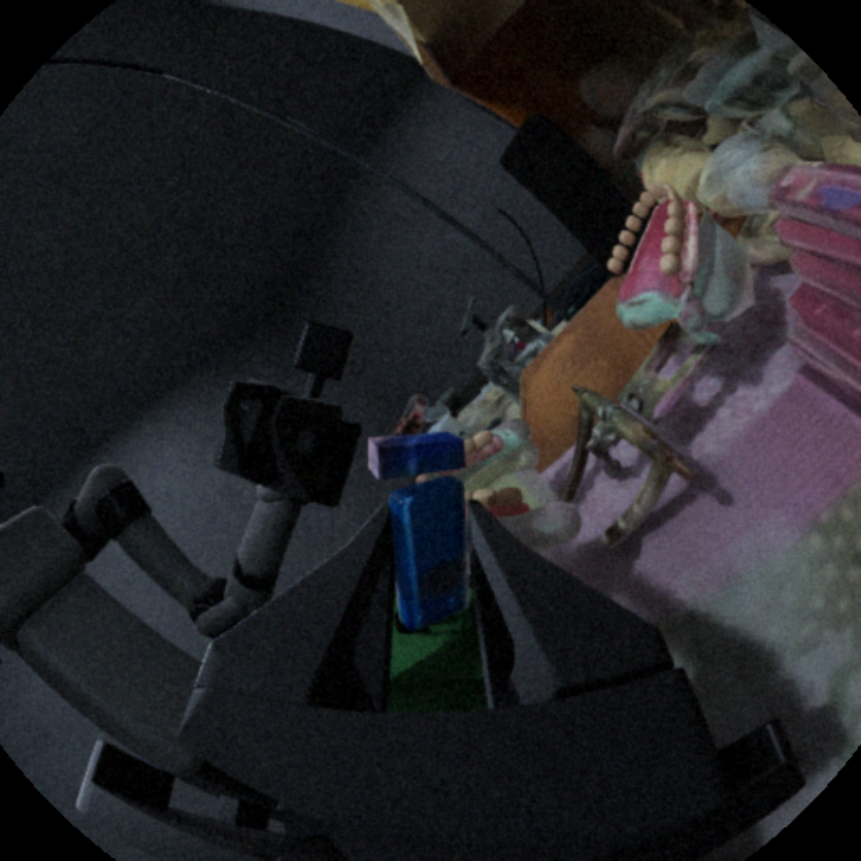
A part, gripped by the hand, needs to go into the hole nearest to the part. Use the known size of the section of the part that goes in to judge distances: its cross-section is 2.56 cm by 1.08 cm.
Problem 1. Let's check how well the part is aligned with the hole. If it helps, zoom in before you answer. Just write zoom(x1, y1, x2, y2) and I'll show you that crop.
zoom(280, 390, 560, 670)
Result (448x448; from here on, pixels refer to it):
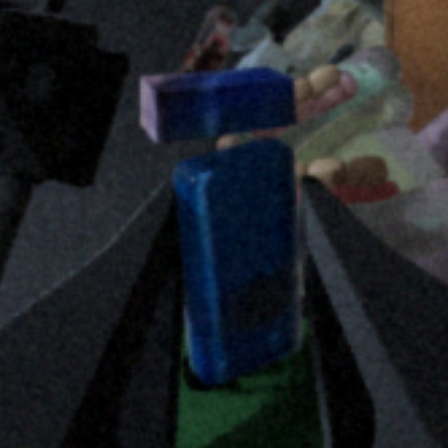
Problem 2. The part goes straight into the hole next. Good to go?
No. Turn the part 24° clockwise, as seen from its tail end. Then guide it straight in.
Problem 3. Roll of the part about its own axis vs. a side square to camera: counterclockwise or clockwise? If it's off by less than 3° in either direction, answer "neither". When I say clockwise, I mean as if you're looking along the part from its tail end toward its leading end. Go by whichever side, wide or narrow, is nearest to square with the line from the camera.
Counterclockwise
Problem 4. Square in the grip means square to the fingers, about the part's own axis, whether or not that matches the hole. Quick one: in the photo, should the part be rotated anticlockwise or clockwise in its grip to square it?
It should be rotated clockwise in its grip.
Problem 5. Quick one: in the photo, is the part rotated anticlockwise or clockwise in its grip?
It's rotated anticlockwise in its grip.
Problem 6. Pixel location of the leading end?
(245, 361)
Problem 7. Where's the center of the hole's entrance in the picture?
(244, 368)
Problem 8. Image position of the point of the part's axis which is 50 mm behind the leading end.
(253, 161)
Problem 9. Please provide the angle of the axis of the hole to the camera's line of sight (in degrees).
45°
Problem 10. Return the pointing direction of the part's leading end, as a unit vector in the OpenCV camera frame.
[-0.03, 0.97, 0.25]
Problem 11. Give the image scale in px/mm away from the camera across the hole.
3.0
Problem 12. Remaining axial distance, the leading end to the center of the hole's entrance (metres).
0.0022 m
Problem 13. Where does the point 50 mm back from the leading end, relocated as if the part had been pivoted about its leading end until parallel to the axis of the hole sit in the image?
(256, 164)
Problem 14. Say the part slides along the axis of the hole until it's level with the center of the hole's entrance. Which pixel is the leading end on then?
(245, 368)
